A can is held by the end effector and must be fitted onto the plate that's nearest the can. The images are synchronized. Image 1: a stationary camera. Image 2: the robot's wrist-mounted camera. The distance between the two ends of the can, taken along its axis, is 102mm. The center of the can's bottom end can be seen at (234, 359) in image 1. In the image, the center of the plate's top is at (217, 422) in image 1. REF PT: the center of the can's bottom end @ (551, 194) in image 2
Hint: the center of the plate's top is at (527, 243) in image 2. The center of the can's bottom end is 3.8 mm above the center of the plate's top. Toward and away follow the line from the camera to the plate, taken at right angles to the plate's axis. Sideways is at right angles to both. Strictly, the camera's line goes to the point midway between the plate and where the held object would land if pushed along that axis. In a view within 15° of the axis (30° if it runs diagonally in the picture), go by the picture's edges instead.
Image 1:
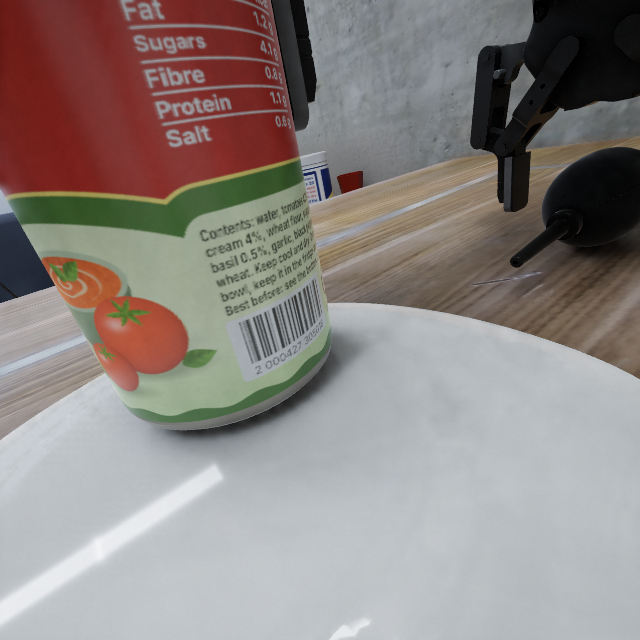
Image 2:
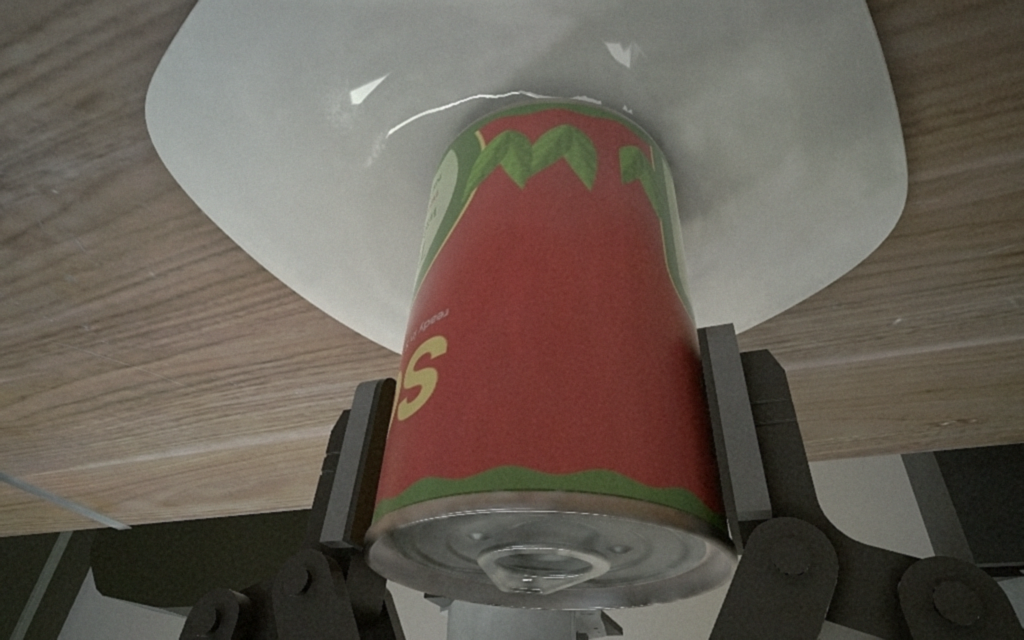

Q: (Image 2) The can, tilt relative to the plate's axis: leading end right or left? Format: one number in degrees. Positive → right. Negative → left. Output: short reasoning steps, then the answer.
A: Leading end at (551, 194)
50 mm back along its center line: (549, 340)
If it were straight, that would be at (545, 337)
The difference has a component of 4.0 px right
At about 4.28 px/mm, that's 4.0 / 4.28 = 0.9 mm
Its rear end leans asin(0.9 / 50) = 1° that way, so its leading end points left
Final answer: -1
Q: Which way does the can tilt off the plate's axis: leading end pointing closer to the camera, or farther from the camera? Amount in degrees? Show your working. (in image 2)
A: If it were straight, the can would be seen about 41° from end-on
It's seen about 43° from end-on
Its rear end leans 43 - 41 = 2° farther from the camera, so its leading end points closer to the camera
Final answer: Closer, 2°
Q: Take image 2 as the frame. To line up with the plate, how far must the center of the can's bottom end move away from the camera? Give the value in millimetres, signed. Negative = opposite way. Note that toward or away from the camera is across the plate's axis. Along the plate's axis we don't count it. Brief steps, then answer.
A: Image 2: leading end at (551, 194), plate at (527, 243)
Image 1: leading end at (234, 359), plate at (217, 422)
Let g be the gap along the axis, d the offset away from image 2's camera, and s the offset to the right in image 2
s ≈ 6.4 mm
In image 2 it looks -14.3 mm out along the axis: 0.71 g + 0.7 d - 0.02 s = -14.3
In image 1 it looks 15.7 mm out along the axis: 0.81 g - 0.56 d - 0.16 s = 15.7
Solving: g = 3.9 mm, d = -24.2 mm
Final answer: 24.2
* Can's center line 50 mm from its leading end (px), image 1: (179, 202)
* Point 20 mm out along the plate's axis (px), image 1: (189, 361)
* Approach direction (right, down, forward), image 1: [0.20, 0.88, 0.44]
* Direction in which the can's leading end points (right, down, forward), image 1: [0.18, 0.87, 0.46]
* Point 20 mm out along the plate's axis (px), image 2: (523, 291)
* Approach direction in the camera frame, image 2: [0.06, -0.79, 0.61]
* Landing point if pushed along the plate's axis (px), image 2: (551, 185)
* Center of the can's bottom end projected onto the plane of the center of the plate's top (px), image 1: (238, 369)
